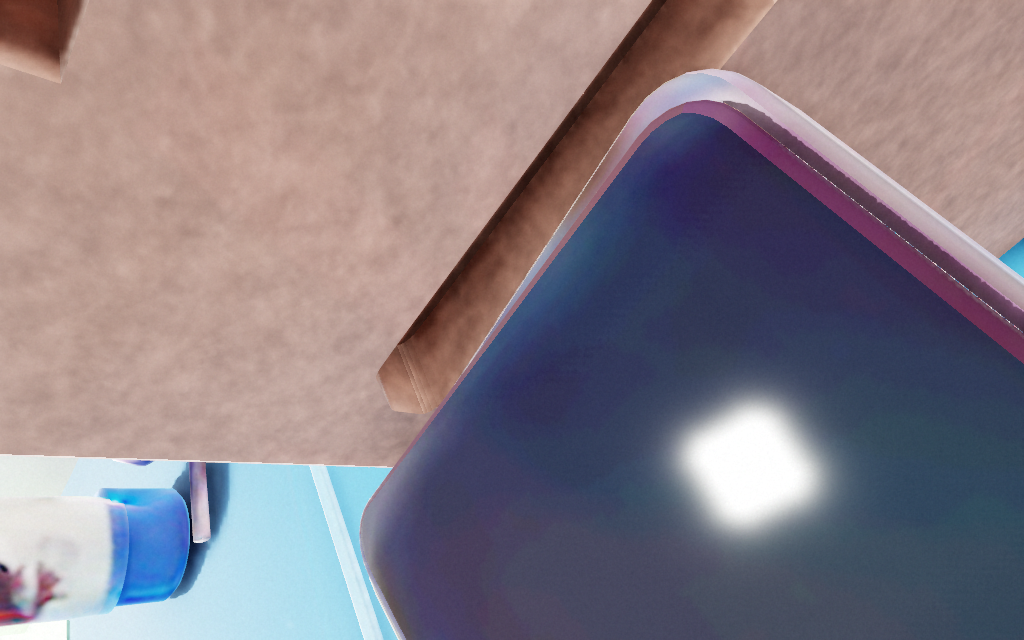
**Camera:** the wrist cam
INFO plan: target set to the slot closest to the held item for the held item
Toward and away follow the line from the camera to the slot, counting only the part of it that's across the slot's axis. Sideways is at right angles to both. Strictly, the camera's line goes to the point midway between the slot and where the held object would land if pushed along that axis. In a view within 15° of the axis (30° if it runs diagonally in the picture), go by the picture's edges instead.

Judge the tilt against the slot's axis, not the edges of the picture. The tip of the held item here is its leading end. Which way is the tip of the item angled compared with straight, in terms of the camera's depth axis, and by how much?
Toward the camera, 5°

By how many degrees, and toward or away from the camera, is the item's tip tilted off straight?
5 degrees, toward the camera.

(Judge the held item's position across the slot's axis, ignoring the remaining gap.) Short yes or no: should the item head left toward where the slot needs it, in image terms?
No

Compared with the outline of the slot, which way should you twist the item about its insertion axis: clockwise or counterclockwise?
Twist it clockwise.

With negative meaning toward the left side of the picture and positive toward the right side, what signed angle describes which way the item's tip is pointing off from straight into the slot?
-8°
